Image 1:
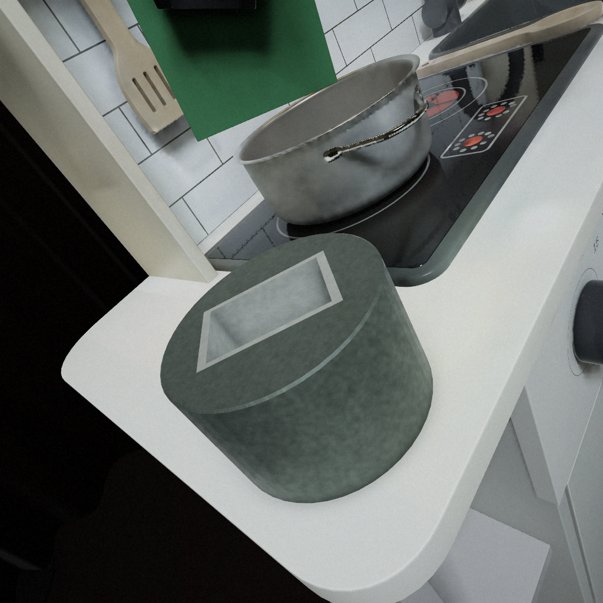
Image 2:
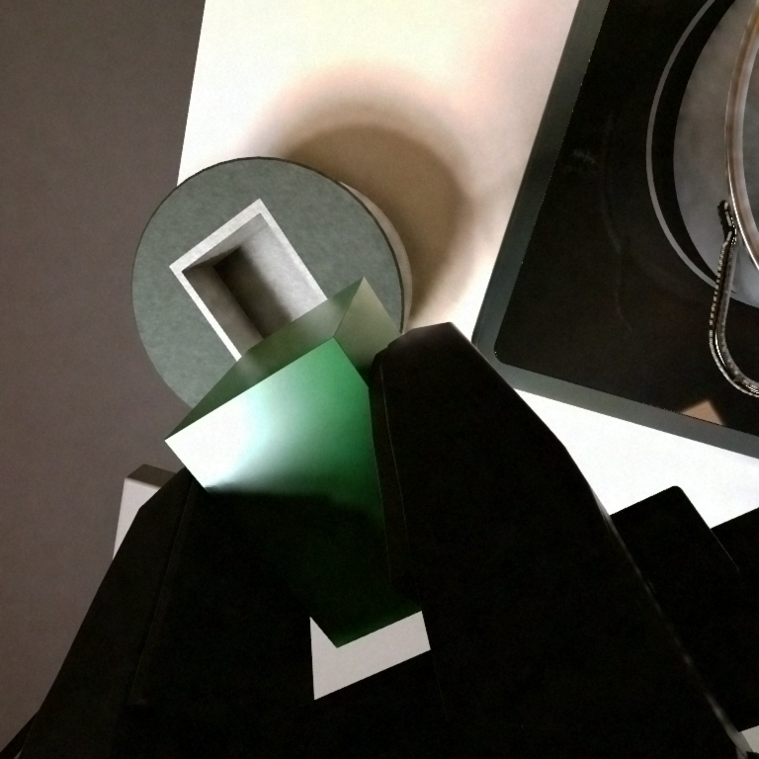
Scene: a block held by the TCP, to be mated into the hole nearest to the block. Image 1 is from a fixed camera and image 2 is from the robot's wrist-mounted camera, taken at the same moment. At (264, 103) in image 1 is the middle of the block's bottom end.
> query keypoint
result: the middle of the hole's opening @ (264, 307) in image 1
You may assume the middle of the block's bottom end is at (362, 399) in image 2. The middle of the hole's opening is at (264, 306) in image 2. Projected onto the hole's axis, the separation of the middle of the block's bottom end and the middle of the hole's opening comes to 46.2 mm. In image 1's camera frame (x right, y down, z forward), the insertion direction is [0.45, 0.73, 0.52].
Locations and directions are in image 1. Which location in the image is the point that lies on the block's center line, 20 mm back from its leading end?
(233, 23)
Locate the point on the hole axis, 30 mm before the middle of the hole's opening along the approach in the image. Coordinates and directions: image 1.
(208, 225)
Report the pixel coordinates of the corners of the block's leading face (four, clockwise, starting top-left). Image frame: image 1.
(204, 121), (322, 70), (338, 82), (197, 142)
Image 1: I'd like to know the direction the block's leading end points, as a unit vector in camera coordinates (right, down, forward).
[0.35, 0.75, 0.56]
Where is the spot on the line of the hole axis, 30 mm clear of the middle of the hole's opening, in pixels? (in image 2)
(222, 323)
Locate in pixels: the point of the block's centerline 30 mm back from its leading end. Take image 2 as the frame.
(341, 484)
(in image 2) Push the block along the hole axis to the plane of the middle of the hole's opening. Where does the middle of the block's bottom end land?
(385, 350)
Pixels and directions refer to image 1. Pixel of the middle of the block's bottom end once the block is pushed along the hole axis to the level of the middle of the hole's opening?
(332, 237)
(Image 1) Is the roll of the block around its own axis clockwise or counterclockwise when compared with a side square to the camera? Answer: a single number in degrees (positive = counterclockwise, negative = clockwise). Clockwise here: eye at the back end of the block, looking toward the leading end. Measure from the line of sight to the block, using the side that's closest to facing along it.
-1
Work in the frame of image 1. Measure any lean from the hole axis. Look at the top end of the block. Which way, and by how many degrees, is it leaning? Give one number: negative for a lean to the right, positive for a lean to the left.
-6°
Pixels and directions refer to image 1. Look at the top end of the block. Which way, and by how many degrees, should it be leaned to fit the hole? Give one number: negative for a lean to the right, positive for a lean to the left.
+6°
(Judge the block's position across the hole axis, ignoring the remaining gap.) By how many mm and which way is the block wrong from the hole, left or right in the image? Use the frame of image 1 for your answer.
29.9 mm right
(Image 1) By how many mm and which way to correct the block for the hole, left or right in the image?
29.9 mm left
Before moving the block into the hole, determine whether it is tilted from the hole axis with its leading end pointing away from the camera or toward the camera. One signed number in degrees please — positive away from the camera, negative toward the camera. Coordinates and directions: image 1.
3
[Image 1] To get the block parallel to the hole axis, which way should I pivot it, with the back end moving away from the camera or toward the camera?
away
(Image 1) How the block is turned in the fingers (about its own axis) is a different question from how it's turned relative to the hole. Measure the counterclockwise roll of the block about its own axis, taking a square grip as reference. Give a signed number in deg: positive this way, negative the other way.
-1
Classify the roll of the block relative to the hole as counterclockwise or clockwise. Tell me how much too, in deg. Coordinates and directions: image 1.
clockwise, 2°
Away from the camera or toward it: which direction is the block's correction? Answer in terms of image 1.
Toward the camera.
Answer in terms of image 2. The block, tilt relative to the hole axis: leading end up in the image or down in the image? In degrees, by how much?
up, 6°
